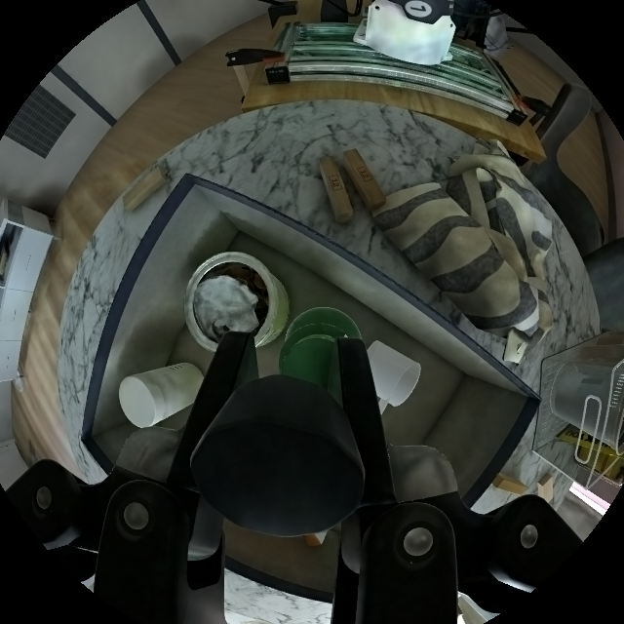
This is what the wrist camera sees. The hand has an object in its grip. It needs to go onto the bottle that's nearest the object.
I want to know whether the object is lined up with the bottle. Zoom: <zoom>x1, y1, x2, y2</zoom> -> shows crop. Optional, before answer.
<zoom>190, 270, 440, 520</zoom>
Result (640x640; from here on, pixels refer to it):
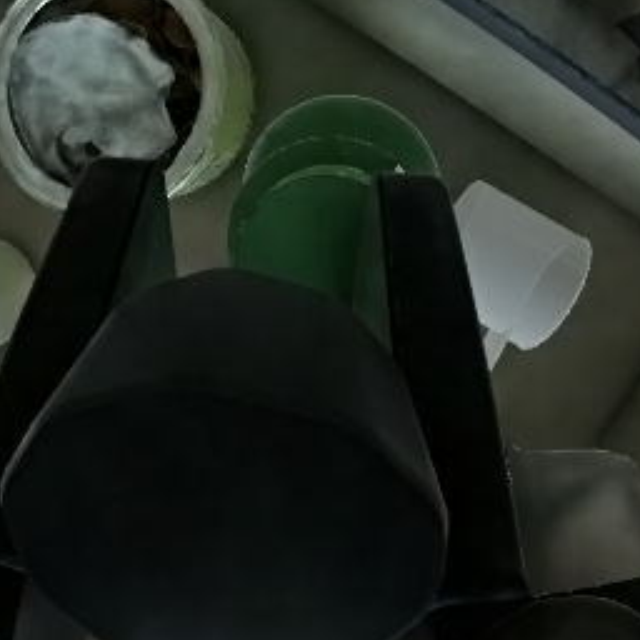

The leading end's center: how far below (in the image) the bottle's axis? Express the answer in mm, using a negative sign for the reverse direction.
5.1

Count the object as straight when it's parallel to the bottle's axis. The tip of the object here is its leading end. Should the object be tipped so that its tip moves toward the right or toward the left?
Its tip should move toward the right.

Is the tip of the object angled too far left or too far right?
Too far left

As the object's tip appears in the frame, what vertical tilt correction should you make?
Tip tilted down

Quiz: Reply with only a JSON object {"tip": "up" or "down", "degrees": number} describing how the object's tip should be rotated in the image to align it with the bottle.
{"tip": "down", "degrees": 8}

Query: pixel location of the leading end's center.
(241, 418)

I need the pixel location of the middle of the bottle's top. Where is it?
(325, 266)

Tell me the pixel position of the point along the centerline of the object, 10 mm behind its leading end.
(224, 515)

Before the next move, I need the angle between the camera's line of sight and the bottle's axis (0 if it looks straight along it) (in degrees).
12 deg

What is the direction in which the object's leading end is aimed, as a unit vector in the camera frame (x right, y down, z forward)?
[0.00, -0.10, 1.00]

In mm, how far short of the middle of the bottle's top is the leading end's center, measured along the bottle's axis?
Hard to tell from nearly end-on: about 19 to 30 mm. A look from the side would help.

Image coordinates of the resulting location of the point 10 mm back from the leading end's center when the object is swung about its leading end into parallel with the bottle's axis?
(209, 494)

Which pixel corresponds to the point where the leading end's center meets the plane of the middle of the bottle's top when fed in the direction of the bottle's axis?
(285, 311)

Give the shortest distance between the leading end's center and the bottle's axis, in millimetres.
6.7 mm
